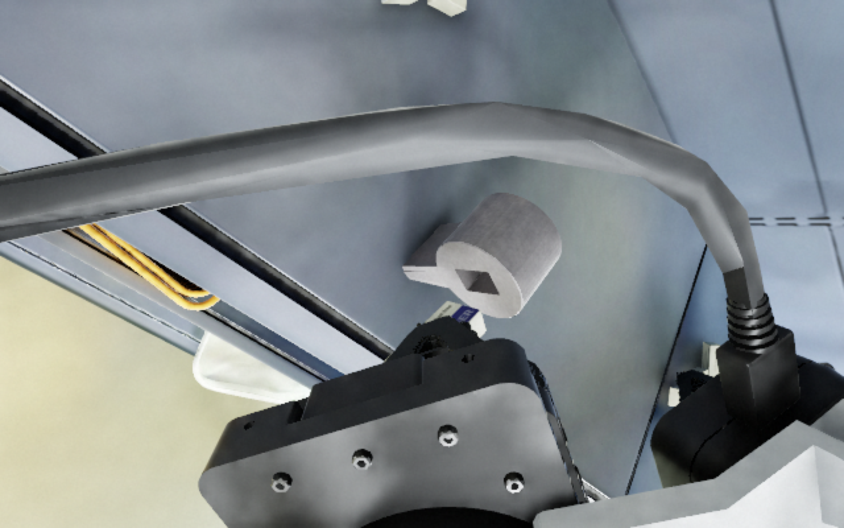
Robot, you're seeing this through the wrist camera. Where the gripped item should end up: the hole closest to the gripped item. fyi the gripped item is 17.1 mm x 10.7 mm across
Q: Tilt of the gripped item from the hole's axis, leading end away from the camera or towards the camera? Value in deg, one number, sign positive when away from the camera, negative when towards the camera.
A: +6

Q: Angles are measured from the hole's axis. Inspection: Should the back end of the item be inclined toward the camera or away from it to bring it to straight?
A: The back end should be inclined 6° away from the camera.

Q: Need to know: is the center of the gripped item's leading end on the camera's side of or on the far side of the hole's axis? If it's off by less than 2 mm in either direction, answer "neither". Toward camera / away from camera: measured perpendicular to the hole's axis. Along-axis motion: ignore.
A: Camera's side

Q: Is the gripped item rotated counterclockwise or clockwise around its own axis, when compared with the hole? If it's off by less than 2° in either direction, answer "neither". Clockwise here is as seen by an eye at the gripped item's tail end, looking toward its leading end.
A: Clockwise

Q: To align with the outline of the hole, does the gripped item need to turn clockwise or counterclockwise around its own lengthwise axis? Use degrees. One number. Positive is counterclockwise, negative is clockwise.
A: +8

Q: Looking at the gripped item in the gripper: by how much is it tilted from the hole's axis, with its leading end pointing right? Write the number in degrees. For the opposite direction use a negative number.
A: +5

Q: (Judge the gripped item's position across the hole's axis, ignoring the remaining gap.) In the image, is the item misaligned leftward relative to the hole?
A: No

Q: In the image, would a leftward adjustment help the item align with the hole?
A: Yes
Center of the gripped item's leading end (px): (466, 315)
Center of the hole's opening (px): (476, 281)
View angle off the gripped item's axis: 57°
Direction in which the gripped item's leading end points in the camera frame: [0.63, -0.54, 0.55]
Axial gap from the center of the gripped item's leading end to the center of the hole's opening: 19.8 mm
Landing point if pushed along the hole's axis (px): (493, 281)
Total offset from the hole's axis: 9.8 mm
